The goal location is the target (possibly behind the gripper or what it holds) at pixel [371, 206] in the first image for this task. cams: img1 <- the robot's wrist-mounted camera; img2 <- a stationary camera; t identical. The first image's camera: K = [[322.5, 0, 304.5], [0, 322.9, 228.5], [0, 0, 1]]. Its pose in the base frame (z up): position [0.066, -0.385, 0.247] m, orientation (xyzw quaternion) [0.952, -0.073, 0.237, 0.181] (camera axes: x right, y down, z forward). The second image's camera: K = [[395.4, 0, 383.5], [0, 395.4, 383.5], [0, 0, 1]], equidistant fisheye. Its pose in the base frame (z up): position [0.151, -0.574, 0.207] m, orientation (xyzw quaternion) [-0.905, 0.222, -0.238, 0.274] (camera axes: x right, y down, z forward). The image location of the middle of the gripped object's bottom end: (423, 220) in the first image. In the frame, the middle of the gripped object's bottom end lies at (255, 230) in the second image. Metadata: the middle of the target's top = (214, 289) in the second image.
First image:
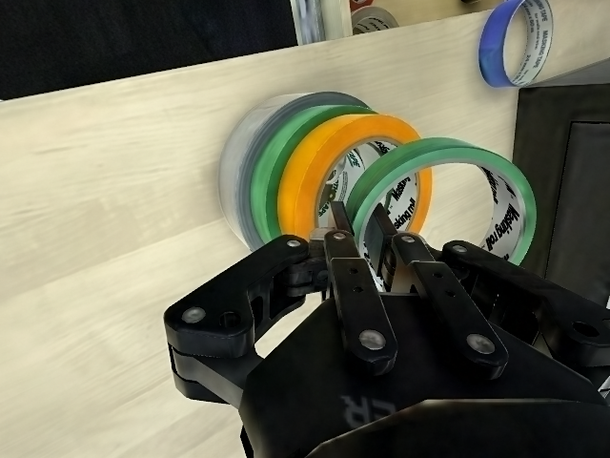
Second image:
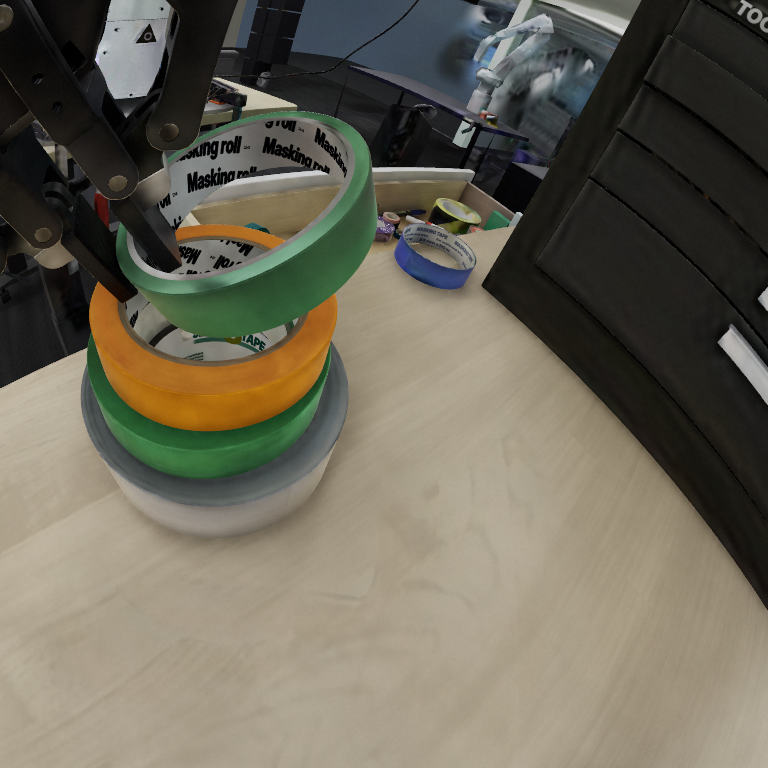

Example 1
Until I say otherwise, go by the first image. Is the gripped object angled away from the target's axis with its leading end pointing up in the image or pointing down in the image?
Up
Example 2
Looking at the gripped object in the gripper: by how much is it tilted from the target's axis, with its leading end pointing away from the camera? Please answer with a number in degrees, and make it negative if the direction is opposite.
24
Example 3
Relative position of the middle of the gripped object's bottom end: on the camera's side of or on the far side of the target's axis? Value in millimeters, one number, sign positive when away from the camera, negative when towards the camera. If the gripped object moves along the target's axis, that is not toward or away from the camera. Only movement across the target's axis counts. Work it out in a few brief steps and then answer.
The first image: leading end at (423, 220), target at (371, 206)
The second image: leading end at (255, 230), target at (214, 289)
Let g be the gap along the axis, d the offset away from the first image's camera, and s the offset downward in the first image
s ≈ -3.1 mm
In the first image it looks 29.7 mm out along the axis: 0.69 g + 0.73 d + 0.01 s = 29.7
In the second image it looks 14.5 mm across the axis (right is positive): 0.98 d - 0.17 s = 14.5
Solving: g = 28.0 mm, d = 14.3 mm
Answer: 14.3
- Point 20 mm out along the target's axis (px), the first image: (394, 215)
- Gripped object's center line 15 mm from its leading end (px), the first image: (433, 231)
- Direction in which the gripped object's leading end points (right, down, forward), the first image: [-0.02, -0.42, 0.91]
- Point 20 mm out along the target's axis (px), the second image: (215, 248)
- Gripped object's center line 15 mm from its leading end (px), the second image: (241, 202)
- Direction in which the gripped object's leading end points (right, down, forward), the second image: [0.07, 0.37, 0.93]
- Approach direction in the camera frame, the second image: [-0.31, 0.60, 0.74]
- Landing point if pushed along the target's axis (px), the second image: (248, 288)
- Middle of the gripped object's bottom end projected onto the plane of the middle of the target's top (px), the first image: (389, 207)
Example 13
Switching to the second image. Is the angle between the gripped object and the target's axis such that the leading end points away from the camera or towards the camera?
Away
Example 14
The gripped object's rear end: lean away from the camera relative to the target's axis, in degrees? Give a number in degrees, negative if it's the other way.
-13
